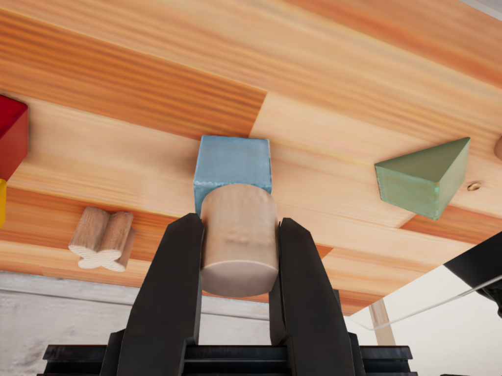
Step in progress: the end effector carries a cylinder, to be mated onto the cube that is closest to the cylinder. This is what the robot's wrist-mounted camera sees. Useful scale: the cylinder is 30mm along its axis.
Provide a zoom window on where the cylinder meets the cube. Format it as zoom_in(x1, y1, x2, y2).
zoom_in(160, 140, 330, 310)
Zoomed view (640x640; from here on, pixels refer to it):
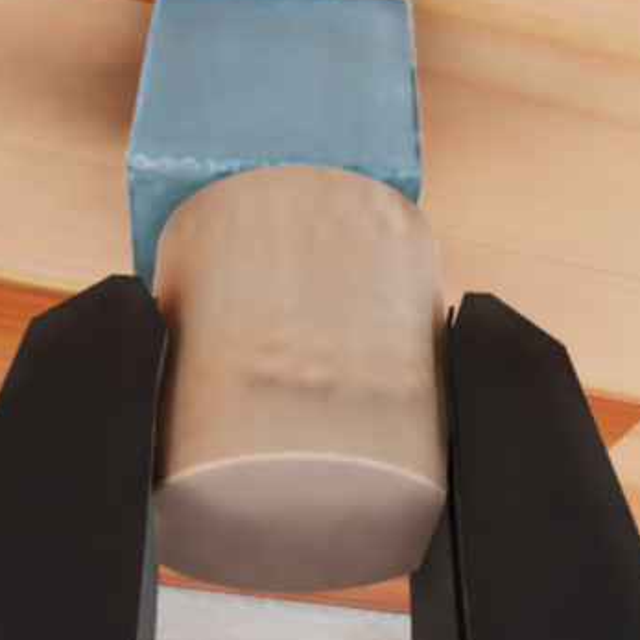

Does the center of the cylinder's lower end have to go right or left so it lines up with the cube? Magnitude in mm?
left, 3 mm

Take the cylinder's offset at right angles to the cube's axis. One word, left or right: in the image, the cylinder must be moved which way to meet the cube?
left

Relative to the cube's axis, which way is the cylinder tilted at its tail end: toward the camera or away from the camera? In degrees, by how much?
away, 1°

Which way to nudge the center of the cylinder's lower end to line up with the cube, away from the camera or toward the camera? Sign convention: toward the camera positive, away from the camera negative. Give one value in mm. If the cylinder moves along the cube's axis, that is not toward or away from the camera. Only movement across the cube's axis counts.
-3

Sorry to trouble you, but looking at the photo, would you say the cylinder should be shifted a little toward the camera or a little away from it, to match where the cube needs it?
away

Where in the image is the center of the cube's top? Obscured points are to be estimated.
(268, 263)

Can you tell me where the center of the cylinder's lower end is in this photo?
(298, 253)

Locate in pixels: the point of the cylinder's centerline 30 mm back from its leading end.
(295, 529)

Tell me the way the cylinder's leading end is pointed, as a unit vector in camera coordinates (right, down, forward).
[-0.02, -0.76, 0.65]

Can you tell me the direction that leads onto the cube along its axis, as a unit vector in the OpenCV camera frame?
[-0.01, -0.75, 0.66]

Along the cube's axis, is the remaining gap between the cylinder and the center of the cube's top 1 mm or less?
yes

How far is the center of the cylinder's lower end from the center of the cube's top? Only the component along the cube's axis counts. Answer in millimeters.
0 mm

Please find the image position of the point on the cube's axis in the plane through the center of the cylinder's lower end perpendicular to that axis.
(268, 267)

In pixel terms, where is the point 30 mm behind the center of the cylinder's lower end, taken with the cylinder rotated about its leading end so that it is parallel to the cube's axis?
(291, 527)

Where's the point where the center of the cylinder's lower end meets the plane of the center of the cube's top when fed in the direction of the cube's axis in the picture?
(298, 249)
